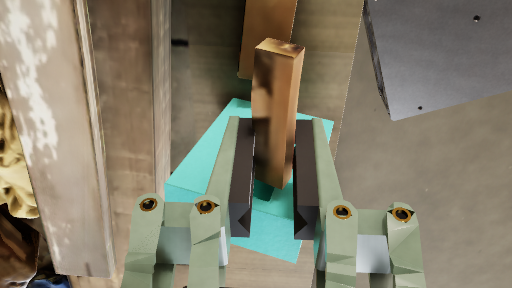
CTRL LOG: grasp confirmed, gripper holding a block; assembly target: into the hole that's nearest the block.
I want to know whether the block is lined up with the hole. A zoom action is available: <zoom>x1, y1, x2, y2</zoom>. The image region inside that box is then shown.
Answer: <zoom>190, 50, 380, 240</zoom>
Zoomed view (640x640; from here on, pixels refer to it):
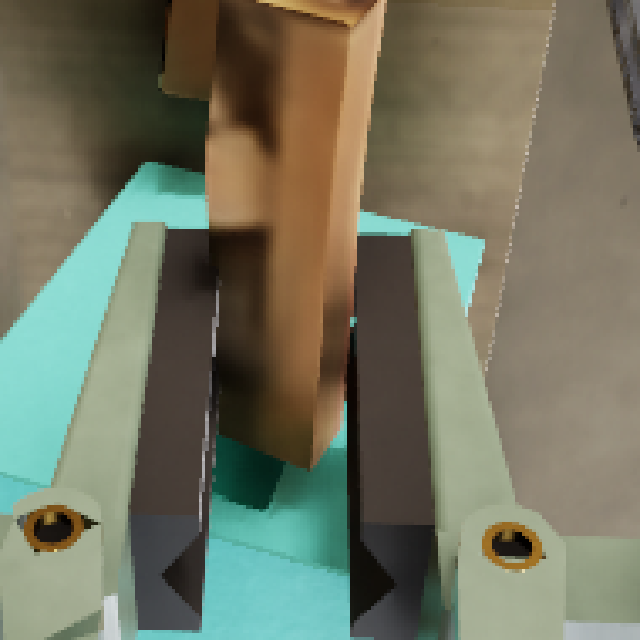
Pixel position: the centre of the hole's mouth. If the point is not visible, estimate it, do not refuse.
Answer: (209, 457)
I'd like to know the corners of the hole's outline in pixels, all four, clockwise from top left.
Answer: (157, 408), (294, 445), (265, 512), (121, 471)
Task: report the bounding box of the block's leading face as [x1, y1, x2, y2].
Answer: [214, 391, 344, 477]
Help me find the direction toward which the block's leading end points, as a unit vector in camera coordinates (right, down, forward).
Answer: [0.00, 0.75, 0.67]
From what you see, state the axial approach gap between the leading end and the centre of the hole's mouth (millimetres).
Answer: 5.8
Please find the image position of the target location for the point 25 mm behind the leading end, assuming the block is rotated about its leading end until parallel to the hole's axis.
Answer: (302, 291)
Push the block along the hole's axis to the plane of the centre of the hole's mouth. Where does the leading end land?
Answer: (274, 463)
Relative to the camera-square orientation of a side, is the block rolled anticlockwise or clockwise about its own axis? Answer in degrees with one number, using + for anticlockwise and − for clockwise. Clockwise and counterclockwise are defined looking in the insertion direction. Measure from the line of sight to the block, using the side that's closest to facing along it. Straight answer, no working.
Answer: -28
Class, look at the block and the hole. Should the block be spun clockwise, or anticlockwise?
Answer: anticlockwise
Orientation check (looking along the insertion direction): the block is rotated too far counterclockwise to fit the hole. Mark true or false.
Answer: False
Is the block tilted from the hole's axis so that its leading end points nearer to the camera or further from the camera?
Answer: Further
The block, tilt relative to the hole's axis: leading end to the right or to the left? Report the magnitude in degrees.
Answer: 5° right
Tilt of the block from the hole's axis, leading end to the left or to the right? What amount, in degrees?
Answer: 5° right
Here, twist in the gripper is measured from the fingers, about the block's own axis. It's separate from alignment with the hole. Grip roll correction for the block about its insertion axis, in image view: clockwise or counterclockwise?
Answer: counterclockwise
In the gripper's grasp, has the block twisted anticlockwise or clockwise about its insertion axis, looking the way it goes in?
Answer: Clockwise
